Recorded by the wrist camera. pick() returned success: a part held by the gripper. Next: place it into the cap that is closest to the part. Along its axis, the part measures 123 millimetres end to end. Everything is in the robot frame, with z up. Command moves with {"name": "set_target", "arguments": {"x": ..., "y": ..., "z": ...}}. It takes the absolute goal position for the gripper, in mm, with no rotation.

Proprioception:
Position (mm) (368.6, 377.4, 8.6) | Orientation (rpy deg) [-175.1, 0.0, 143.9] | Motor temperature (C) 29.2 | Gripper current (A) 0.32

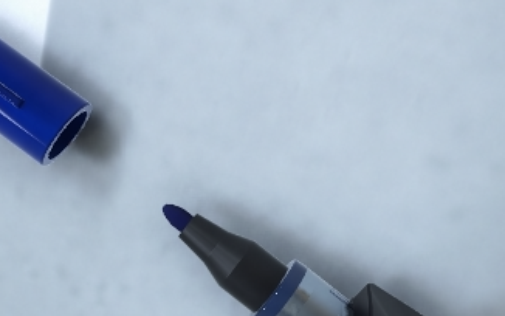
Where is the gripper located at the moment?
(368.6, 377.4, 8.6)
